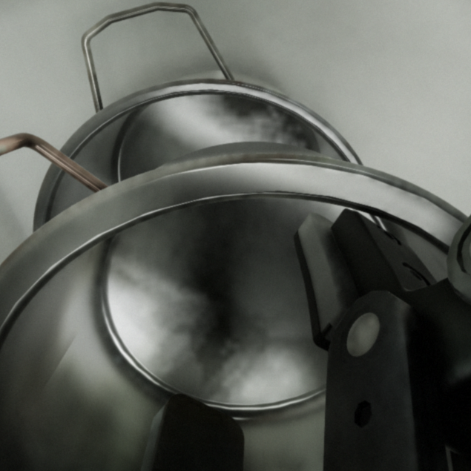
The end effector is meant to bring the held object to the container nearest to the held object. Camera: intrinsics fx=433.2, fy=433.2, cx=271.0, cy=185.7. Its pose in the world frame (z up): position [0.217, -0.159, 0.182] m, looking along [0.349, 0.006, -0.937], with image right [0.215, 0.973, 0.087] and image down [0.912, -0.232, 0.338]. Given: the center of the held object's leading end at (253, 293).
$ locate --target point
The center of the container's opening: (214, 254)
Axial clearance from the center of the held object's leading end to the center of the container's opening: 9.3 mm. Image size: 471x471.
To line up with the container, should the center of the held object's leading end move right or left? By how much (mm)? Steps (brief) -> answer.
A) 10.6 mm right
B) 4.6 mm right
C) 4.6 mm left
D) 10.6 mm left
Leading end at (253, 293), container at (214, 254)
Gap along the axis ≈ 9.3 mm
Pushed straight in, it lands at (251, 275)
Its miss has a component of 37.4 px right
Scale that way ≈ 3.53 px/mm
Offset = 37.4 / 3.53 = 10.6 mm
Answer: D

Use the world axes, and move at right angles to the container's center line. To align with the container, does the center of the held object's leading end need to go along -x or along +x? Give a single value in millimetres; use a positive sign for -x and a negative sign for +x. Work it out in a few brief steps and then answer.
Move right ≈ -10.6 mm, along [0.24, 0.97, 0.00]
Move to the far side ≈ -7.0 mm, along [0.97, -0.24, 0.00]
x: -10.6 × 0.24 + -7.0 × 0.97 = -9.3 mm
Answer: 9.3

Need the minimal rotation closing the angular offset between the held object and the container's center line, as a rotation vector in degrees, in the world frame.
[-1, 0, 0]

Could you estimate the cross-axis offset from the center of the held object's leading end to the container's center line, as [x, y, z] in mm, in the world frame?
[-9.3, -8.6, 0.0]

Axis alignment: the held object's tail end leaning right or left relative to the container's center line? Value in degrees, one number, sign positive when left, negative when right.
1

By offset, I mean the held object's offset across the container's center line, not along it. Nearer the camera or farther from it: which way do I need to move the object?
Nearer the camera.

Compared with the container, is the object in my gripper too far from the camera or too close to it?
It's too far from the camera.

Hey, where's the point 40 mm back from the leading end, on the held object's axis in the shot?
(261, 418)

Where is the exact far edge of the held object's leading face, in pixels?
(252, 412)

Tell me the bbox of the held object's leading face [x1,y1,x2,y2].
[93, 143, 404, 412]

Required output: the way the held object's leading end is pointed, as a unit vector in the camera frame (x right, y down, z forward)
[-0.07, -0.33, 0.94]

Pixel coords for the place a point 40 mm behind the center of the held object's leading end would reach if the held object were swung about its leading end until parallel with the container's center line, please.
(263, 419)

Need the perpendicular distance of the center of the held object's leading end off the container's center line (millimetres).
12.7 mm
